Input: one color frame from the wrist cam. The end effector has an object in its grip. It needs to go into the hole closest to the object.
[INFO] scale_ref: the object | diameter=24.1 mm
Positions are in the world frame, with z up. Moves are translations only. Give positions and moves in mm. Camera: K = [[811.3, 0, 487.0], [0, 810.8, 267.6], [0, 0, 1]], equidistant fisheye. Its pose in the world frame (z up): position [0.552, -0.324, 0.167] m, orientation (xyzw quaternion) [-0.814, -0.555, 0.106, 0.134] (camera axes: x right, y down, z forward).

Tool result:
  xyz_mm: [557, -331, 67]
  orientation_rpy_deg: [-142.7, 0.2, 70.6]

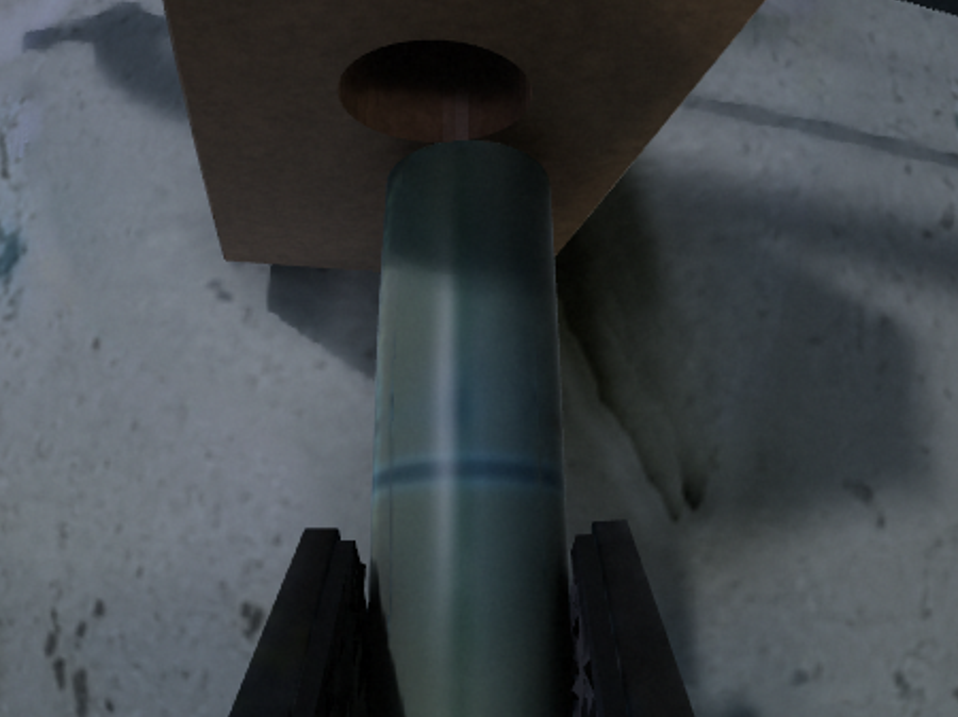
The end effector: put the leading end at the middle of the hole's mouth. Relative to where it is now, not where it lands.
[-5, -2, 18]
